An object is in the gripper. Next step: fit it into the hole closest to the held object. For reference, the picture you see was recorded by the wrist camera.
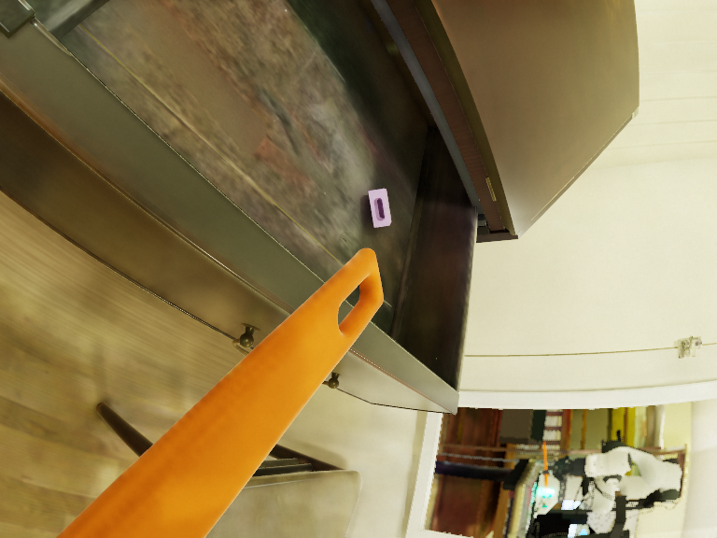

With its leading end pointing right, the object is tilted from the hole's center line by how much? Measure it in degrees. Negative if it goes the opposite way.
14.0

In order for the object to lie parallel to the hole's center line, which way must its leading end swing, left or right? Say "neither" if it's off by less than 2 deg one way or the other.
left

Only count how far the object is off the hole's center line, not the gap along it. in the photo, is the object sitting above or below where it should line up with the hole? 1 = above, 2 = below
2

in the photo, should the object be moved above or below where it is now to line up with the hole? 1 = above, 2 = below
1

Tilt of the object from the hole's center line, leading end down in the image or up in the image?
up
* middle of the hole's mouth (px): [379, 209]
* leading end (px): [373, 275]
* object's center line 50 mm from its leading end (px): [303, 358]
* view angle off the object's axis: 30.5 deg
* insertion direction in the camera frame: [0.13, -0.20, 0.97]
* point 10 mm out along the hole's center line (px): [378, 209]
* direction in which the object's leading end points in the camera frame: [0.36, -0.38, 0.85]
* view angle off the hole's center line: 4.7 deg
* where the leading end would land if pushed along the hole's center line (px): [393, 223]
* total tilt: 18.0 deg
